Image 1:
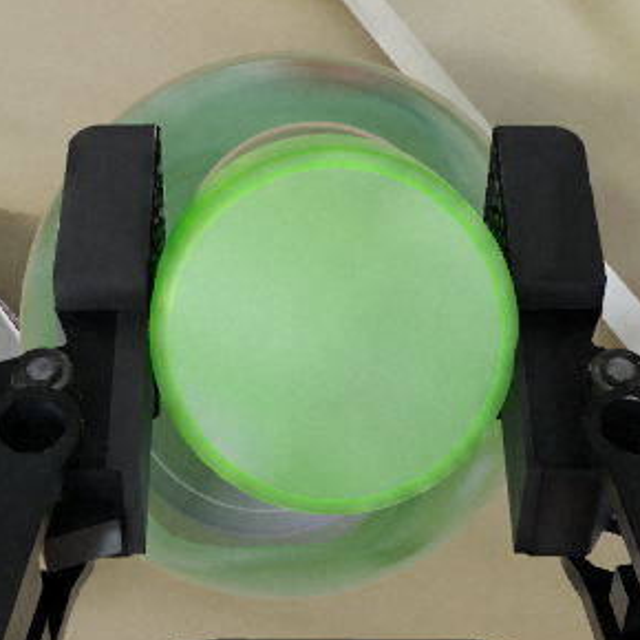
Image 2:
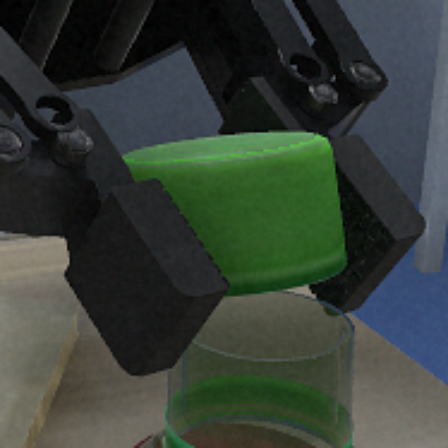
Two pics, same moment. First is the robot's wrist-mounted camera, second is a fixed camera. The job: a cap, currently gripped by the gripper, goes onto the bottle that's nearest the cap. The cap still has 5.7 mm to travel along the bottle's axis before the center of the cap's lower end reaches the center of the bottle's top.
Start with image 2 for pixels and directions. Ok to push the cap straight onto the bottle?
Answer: Not yet. Tilt the cap's top 9° right and 11° to the near side, pivoting on its lower end. Move the cap 4 mm right and 3 mm to the near side. Then push it straight on.
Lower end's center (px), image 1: (325, 304)
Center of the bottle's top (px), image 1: (316, 253)
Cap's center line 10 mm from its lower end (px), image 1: (327, 318)
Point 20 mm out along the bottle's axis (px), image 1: (324, 215)
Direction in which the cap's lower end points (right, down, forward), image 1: [-0.01, 0.01, 1.00]
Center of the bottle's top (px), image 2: (262, 323)
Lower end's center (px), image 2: (234, 273)
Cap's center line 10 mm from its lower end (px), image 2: (227, 202)
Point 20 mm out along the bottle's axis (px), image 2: (272, 184)
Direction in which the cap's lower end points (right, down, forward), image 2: [0.12, 0.98, 0.18]
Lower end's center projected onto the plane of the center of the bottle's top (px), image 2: (232, 311)
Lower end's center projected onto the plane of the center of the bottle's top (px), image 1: (323, 312)
